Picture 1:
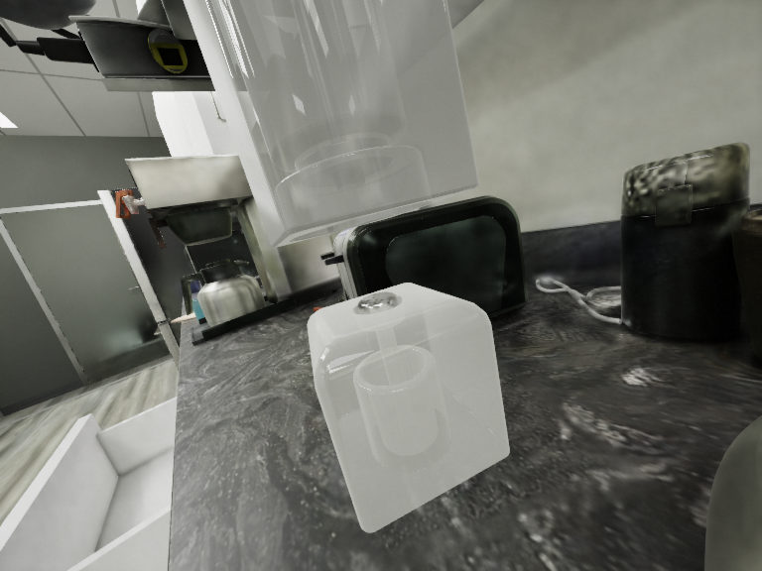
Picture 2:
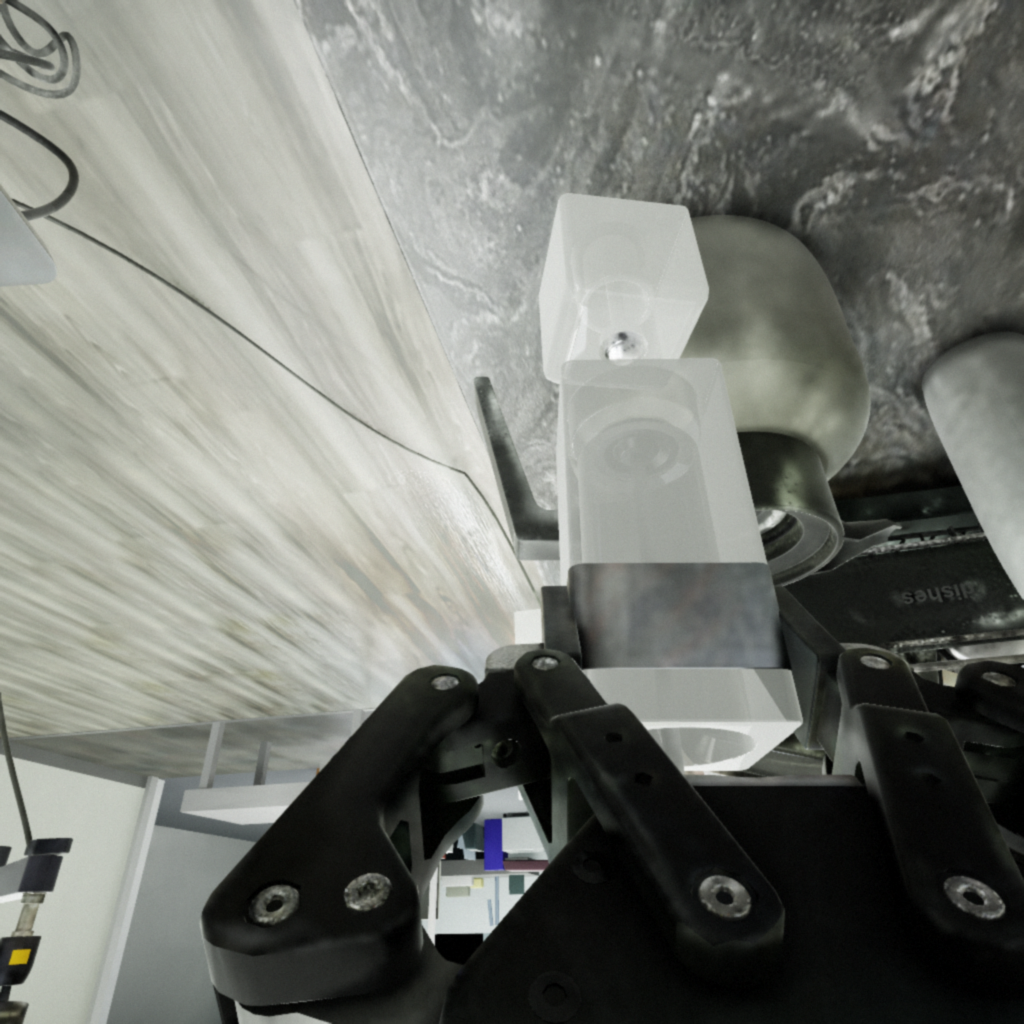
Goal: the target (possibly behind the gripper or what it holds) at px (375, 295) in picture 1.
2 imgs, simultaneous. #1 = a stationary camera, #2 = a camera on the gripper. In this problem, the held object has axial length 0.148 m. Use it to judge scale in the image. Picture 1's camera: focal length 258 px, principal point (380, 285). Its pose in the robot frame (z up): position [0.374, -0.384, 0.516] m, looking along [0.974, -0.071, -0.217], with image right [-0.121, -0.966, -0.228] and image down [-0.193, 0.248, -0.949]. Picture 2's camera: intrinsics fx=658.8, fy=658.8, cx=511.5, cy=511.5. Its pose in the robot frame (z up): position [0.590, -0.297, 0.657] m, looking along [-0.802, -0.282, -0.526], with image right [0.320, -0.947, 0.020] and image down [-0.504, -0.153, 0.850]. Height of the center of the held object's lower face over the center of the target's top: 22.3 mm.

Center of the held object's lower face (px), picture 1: (361, 222)
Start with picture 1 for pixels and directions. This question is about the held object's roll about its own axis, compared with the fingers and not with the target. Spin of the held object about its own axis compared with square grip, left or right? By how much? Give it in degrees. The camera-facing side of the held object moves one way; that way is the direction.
0°
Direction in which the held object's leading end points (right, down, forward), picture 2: [0.01, -0.84, 0.55]
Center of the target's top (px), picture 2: (624, 355)
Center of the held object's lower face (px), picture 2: (631, 411)
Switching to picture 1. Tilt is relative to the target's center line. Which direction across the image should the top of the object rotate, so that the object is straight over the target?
Right
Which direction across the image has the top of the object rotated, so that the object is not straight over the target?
Left
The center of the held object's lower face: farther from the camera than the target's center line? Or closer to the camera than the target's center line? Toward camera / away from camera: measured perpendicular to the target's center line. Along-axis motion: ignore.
Closer
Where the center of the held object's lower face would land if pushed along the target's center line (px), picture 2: (623, 361)
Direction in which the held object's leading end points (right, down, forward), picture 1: [0.26, 0.94, 0.21]
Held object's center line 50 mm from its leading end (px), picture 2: (647, 546)
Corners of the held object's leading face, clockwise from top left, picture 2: (560, 358), (722, 356), (690, 456), (555, 457)
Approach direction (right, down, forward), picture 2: [-0.02, -0.85, 0.53]
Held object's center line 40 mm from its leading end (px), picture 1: (317, 64)
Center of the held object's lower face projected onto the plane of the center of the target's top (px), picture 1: (379, 296)
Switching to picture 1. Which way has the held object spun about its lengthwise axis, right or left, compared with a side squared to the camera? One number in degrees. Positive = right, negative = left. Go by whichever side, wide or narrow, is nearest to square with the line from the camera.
23
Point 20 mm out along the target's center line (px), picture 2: (631, 401)
